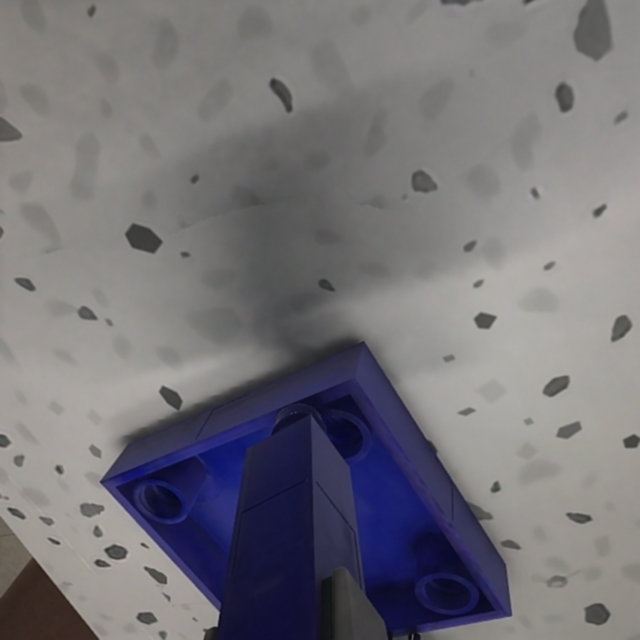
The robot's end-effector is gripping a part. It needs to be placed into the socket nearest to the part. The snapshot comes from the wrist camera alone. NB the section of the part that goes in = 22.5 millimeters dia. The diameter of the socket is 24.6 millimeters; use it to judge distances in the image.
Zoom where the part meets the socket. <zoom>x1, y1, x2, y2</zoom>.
<zoom>190, 270, 480, 560</zoom>
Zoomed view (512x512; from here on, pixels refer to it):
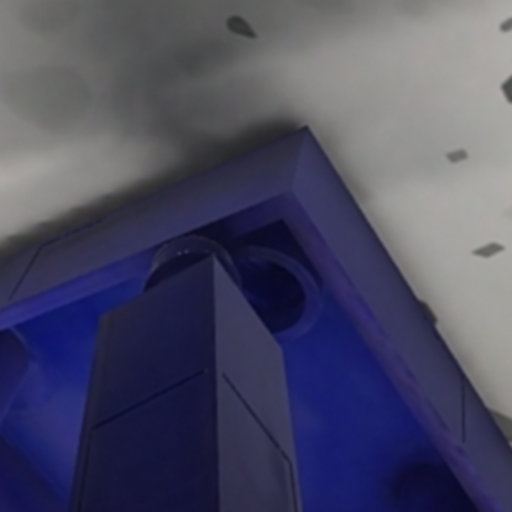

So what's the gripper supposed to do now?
Swing the part's rear end 10.9 degrees to the left and 9.0 degrees further from the camera, pivoting on its leading end. Shift the part 18 mm to the right and 9 mm further from the camera. Then slide it straight in.

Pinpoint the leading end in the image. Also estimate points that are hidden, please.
[192, 270]

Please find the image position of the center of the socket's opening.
[258, 296]

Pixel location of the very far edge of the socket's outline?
[246, 331]

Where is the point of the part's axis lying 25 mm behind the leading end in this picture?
[191, 331]

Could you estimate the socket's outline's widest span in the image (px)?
96

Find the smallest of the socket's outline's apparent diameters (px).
73

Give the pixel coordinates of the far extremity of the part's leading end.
[183, 304]

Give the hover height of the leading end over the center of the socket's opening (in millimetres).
8

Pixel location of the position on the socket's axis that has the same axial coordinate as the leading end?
[252, 316]

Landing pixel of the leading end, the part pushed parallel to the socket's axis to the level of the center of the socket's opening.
[199, 251]
